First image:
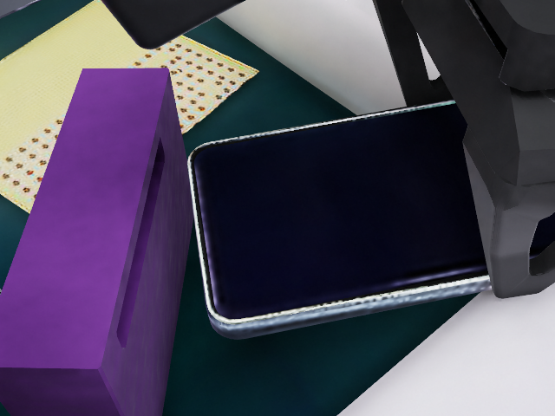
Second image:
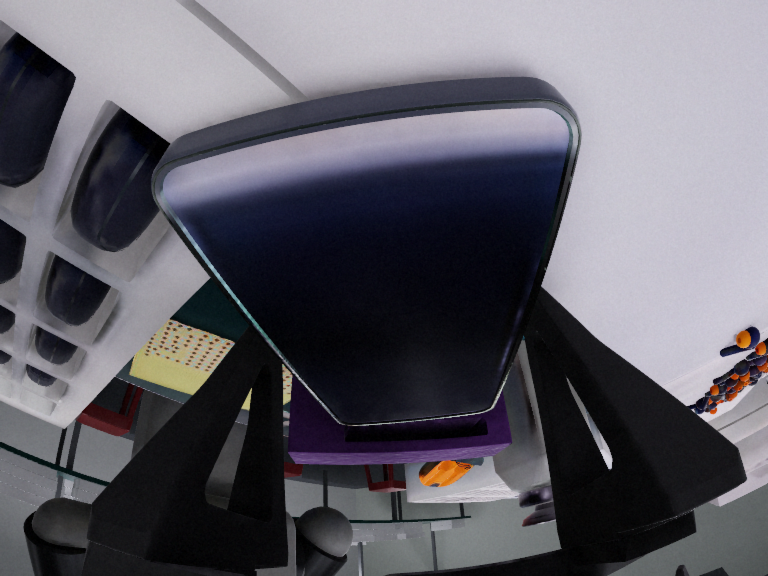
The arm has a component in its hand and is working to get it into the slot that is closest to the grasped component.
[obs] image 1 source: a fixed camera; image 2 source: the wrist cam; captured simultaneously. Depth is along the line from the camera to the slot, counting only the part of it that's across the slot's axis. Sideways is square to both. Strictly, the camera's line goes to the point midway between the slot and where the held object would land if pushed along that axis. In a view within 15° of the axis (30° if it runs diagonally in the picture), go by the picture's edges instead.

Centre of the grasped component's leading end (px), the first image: [197, 236]
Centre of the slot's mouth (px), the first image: [144, 233]
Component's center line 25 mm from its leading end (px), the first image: [272, 222]
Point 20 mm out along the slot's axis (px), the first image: [206, 234]
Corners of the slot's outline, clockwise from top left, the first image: [160, 135], [165, 157], [124, 353], [116, 333]
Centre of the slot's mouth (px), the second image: [418, 430]
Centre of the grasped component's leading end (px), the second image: [416, 412]
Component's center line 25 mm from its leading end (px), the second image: [412, 397]
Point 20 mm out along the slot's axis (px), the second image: [424, 419]
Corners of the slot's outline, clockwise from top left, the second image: [344, 422], [485, 416], [488, 434], [344, 441]
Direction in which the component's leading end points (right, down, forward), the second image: [0.14, 0.57, 0.81]
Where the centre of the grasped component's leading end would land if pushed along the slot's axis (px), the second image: [411, 422]
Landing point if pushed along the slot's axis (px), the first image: [148, 236]
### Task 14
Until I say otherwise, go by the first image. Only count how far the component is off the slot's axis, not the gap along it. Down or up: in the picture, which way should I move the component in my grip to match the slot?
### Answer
up
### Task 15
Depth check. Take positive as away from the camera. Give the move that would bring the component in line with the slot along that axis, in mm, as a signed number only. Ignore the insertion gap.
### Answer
-5.9
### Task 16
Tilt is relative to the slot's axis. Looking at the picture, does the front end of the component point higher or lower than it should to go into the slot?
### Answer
lower
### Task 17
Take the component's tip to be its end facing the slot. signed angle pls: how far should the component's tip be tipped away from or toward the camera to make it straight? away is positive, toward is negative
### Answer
+7°
